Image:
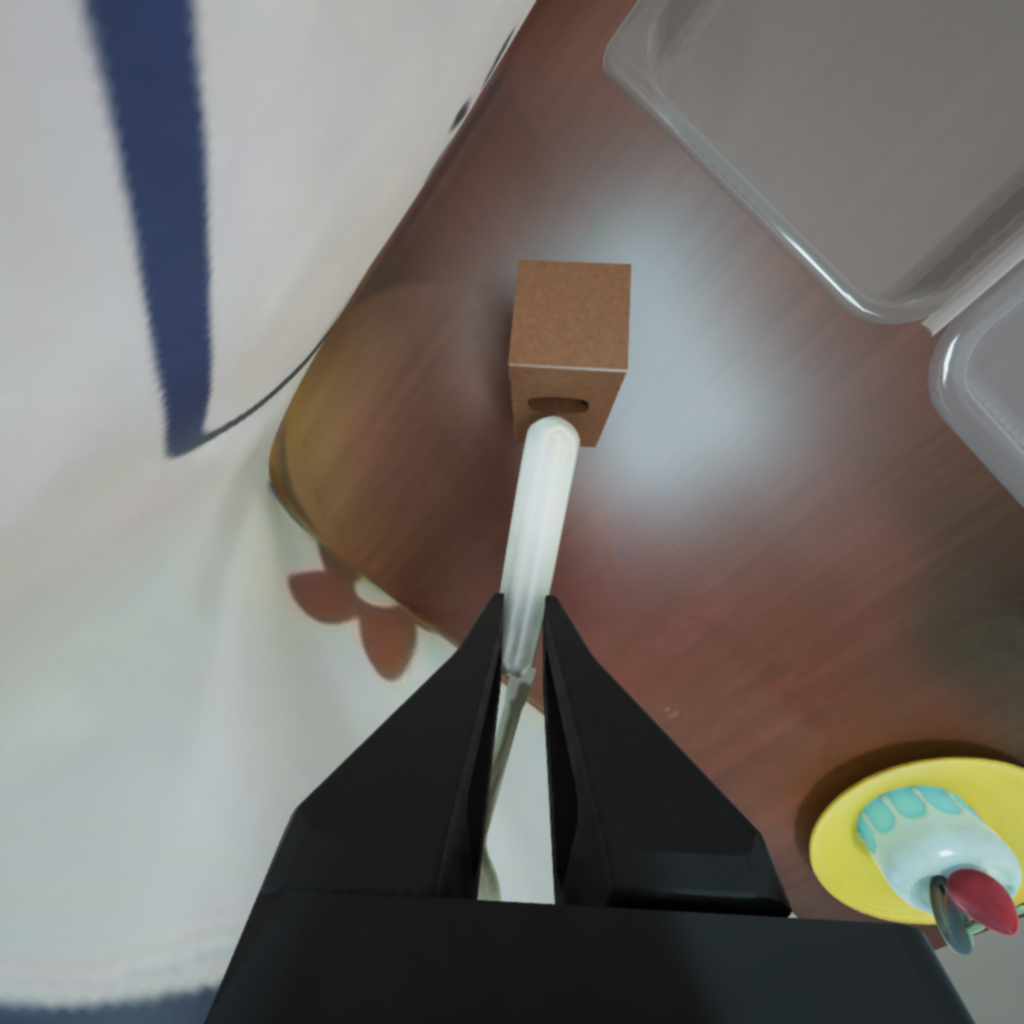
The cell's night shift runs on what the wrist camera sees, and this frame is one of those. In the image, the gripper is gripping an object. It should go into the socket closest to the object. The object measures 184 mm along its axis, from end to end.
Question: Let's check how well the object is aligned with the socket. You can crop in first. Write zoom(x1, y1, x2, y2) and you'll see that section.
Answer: zoom(470, 350, 700, 580)
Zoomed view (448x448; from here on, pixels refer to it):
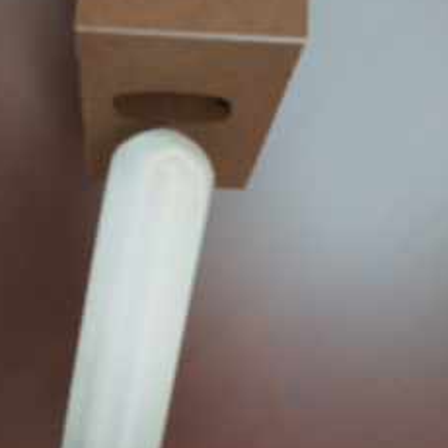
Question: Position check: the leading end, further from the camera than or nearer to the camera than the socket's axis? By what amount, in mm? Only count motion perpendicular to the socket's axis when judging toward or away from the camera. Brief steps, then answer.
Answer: Leading end at (169, 133), socket at (171, 108)
Gap along the axis ≈ 6.0 mm
Pushed straight in, it lands at (171, 100)
Its miss has a component of 7.6 px nearer to the camera
Scale that way ≈ 2.76 px/mm
Offset = 7.6 / 2.76 = 2.8 mm
Answer: nearer, 2.8 mm
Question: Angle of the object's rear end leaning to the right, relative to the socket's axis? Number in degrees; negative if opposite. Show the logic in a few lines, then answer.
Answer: Leading end at (169, 133)
30 mm back along its center line: (136, 303)
If it were straight, that would be at (157, 306)
The difference has a component of 21.2 px to the left
At about 6.25 px/mm, that's 21.2 / 6.25 = 3.4 mm
Its rear end leans asin(3.4 / 30) = 7° that way, so its leading end points to the right
Answer: -7
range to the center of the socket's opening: 14.5 cm
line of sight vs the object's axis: 64°
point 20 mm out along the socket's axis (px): (163, 217)
